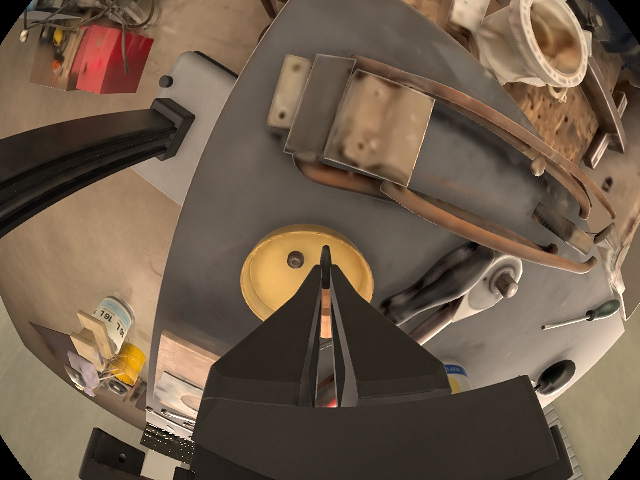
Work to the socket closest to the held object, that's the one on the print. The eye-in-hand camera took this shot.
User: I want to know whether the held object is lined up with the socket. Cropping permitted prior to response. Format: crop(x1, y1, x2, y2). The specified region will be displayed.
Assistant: crop(240, 210, 370, 340)
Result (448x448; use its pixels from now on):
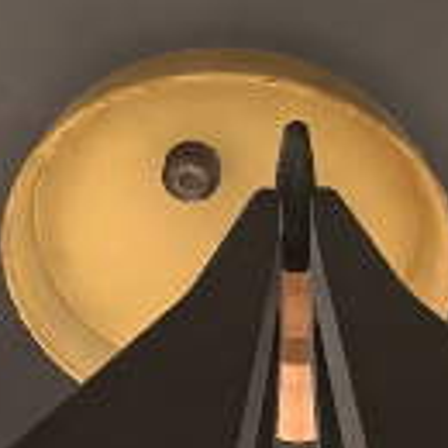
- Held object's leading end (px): (295, 262)
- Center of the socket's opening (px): (297, 315)
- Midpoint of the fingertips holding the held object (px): (295, 222)
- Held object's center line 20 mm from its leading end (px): (295, 151)
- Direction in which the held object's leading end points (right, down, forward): [0.02, 0.80, 0.60]
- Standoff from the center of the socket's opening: 18.8 mm
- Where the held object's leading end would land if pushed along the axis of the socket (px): (296, 336)

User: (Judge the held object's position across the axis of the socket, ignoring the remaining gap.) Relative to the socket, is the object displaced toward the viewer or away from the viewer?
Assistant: Toward the viewer

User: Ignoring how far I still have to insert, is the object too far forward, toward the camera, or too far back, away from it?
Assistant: It's too far forward.

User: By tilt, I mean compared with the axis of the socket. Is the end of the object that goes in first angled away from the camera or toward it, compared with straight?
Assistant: toward

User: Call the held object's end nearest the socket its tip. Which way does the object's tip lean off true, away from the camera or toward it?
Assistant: Toward
